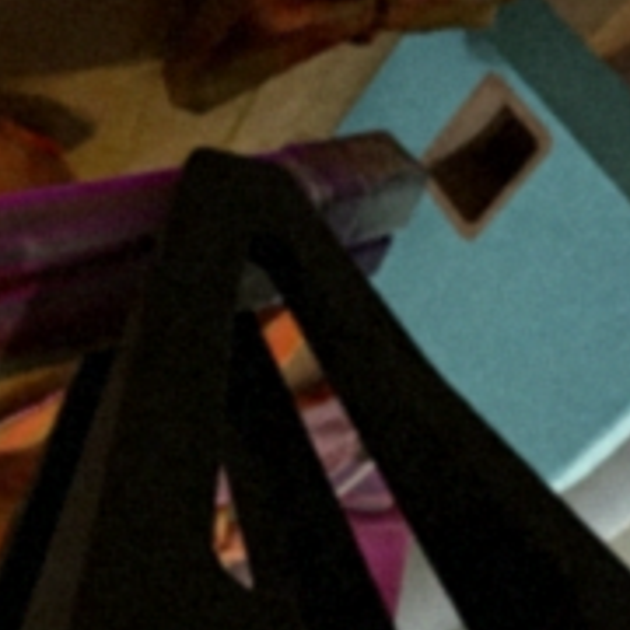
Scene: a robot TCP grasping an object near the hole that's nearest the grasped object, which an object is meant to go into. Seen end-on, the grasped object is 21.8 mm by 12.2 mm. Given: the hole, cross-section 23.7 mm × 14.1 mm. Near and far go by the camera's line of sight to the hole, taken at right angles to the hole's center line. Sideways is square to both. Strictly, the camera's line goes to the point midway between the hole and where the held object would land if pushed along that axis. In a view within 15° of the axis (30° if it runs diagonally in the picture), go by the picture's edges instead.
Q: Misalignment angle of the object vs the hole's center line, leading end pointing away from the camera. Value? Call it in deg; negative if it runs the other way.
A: -1

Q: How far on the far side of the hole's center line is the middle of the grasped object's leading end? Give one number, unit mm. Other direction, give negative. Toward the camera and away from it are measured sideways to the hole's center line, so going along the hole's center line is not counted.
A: -2.7

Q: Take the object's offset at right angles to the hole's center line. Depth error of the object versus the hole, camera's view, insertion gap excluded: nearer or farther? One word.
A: nearer

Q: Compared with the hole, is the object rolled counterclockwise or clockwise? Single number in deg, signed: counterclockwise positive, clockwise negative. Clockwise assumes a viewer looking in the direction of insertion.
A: 11

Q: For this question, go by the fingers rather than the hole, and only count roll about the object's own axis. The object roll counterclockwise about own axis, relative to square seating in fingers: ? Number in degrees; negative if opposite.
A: 13
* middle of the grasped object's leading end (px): (387, 200)
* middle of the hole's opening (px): (480, 156)
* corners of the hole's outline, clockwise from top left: (490, 82), (543, 144), (470, 229), (423, 167)
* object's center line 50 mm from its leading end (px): (127, 258)
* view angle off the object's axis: 44°
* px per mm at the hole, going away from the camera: 4.4
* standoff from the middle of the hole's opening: 29.7 mm
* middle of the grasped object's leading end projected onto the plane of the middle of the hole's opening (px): (497, 169)
